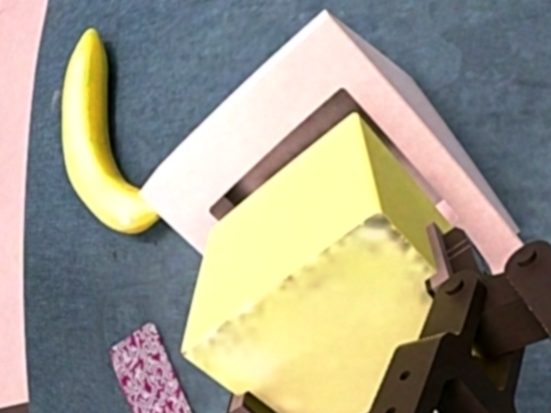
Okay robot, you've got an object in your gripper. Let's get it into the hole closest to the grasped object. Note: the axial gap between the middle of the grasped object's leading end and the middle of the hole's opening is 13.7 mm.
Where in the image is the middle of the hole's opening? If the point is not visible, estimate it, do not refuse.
[334, 214]
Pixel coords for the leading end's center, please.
[340, 235]
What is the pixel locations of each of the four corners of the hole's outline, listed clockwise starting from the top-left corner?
[206, 209], [342, 85], [460, 218], [328, 323]
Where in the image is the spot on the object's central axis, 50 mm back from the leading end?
[349, 320]
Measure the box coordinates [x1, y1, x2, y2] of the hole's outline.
[206, 85, 460, 323]
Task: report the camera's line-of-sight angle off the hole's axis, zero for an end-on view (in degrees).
22.2°
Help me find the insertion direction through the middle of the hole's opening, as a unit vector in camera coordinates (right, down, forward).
[-0.09, -0.41, 0.91]
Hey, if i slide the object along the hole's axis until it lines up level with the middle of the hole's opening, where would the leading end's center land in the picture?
[338, 221]
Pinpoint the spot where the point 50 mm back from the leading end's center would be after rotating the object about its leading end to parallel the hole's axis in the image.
[348, 303]
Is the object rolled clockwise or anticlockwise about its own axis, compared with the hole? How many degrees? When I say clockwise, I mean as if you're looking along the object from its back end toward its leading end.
Clockwise, 2.1°
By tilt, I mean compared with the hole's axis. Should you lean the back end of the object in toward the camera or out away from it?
toward
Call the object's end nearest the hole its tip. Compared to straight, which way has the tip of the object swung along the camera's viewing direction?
Toward the camera
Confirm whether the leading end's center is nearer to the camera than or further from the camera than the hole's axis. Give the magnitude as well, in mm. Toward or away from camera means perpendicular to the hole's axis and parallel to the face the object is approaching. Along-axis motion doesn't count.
Further, 3.4 mm
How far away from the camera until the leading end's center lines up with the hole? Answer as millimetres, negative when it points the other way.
-3.4
